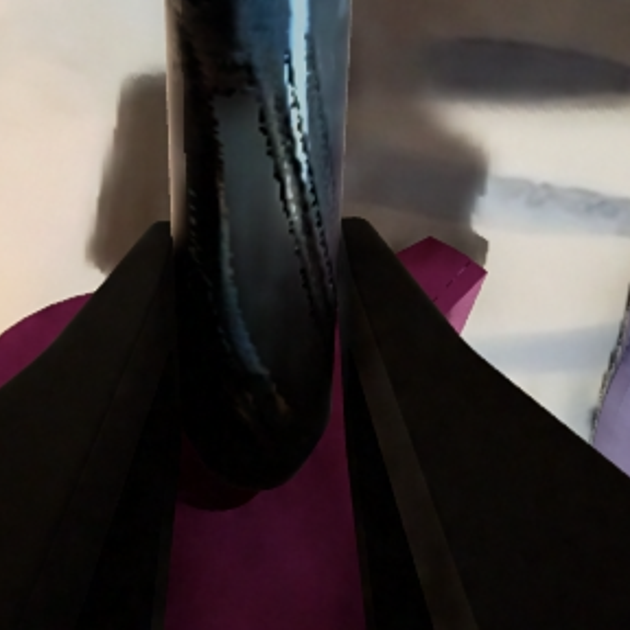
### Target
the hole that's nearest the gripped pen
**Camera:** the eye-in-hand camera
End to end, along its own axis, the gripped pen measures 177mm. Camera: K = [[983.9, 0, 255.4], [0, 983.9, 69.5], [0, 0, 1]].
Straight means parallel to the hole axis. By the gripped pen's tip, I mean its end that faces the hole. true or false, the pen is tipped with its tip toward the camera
true
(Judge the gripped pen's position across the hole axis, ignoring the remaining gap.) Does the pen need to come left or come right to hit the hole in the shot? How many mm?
Left, 6 mm
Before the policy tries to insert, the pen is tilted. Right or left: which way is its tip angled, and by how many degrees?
Right, 16 degrees
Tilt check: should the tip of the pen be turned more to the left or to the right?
left
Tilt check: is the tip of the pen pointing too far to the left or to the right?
right
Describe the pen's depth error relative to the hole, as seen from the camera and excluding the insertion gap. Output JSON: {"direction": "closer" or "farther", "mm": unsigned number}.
{"direction": "closer", "mm": 11}
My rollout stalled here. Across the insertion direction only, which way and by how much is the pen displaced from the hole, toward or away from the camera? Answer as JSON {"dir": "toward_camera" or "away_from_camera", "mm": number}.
{"dir": "toward_camera", "mm": 11}
